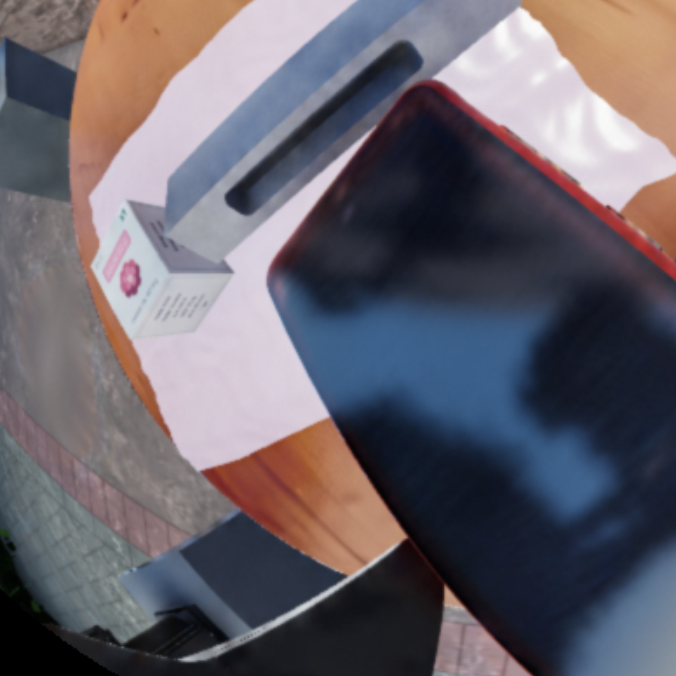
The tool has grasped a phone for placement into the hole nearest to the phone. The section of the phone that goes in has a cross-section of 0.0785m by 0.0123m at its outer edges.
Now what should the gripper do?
Tilt the phone's rear end 8° to the left and 3° nearer to the camera, pivoting on its leading end. Turn it 9° clockwise, as seen from its rear end. Move the phone 0.9 mm to the left and 5.5 mm nearer to the camera. Then push it straight in.
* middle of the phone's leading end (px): (343, 183)
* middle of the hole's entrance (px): (318, 132)
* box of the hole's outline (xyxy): [228, 40, 420, 215]
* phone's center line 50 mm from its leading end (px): (445, 317)
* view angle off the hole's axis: 34°
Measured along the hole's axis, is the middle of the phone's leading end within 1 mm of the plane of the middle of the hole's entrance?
no
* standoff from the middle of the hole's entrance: 20.1 mm
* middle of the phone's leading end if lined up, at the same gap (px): (334, 170)
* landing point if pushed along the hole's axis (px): (326, 144)
